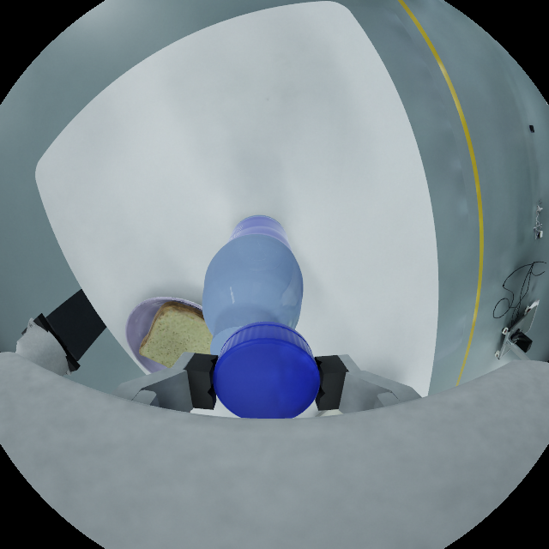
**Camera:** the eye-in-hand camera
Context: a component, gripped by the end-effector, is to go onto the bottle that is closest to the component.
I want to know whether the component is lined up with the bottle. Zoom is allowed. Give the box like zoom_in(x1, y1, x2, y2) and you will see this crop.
zoom_in(190, 280, 370, 460)
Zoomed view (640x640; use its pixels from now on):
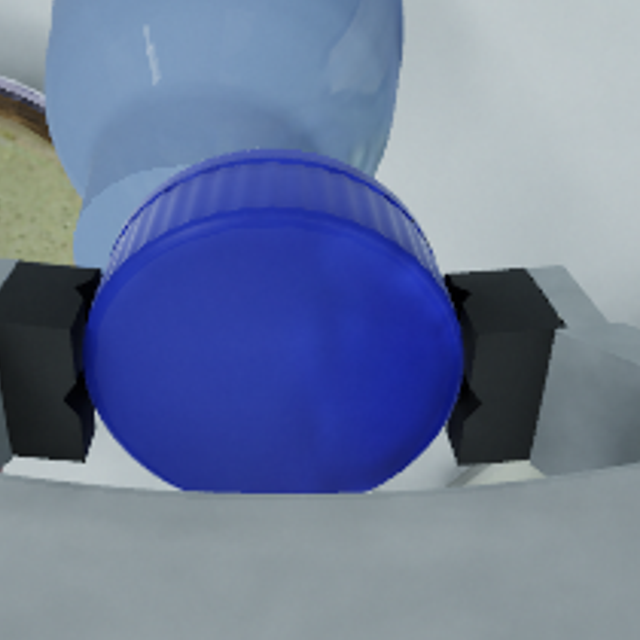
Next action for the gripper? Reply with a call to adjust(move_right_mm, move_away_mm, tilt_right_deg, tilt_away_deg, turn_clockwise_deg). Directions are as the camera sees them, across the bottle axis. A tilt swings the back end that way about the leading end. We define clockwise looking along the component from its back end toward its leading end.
adjust(-8.6, 2.1, 2, 17, 0)
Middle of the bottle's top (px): (204, 269)
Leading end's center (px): (272, 301)
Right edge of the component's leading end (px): (436, 304)
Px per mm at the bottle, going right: 7.7
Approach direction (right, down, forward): [-0.04, -0.39, 0.92]
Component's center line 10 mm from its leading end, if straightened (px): (273, 363)
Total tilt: 17.2 degrees
